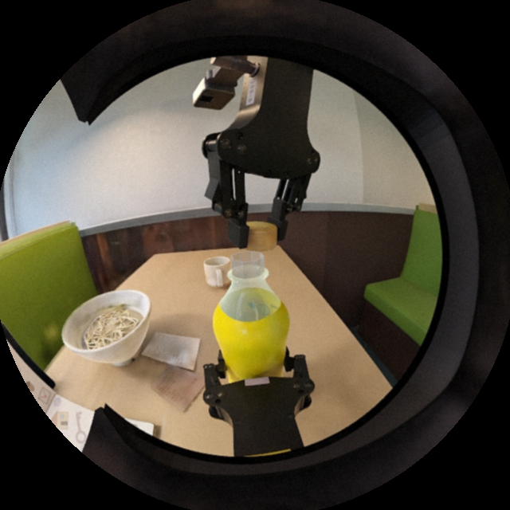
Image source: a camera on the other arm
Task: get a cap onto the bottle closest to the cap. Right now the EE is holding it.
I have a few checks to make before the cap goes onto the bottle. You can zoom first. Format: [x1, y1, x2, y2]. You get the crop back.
[190, 190, 290, 290]
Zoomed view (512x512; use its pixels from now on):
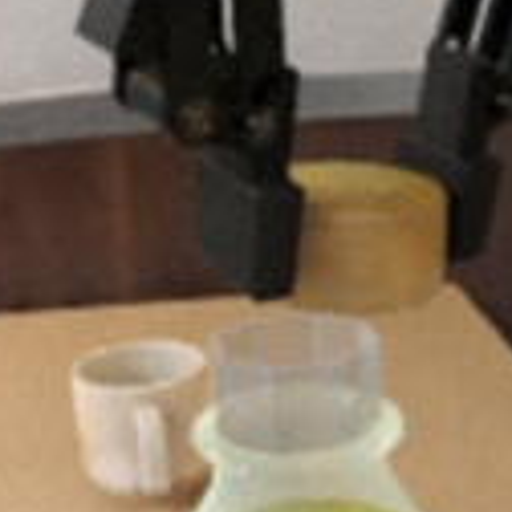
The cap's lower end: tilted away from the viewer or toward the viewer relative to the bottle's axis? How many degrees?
5 degrees away
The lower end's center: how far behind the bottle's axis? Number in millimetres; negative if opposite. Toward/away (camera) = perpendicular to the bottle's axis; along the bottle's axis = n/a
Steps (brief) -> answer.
Lower end at (344, 279), bottle at (293, 338)
Gap along the axis ≈ 4.3 mm
Pushed straight on, it lands at (345, 305)
Its miss has a component of 31.1 px away from the viewer
Scale that way ≈ 1.98 px/mm
Offset = 31.1 / 1.98 = 15.7 mm
Answer: 15.7
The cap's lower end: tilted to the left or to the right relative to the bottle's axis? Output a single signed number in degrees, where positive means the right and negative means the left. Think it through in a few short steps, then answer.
Lower end at (344, 279)
10 mm back along its center line: (347, 220)
If it were straight, that would be at (342, 219)
The difference has a component of 4.7 px to the right
At about 6.32 px/mm, that's 4.7 / 6.32 = 0.7 mm
Its rear end leans asin(0.7 / 10) = 4° that way, so its lower end points to the left
Answer: -4
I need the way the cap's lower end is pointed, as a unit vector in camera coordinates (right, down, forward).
[-0.04, 0.92, 0.40]
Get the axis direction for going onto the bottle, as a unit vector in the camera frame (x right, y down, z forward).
[0.04, 0.95, 0.32]
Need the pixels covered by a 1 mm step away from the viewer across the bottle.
2.2
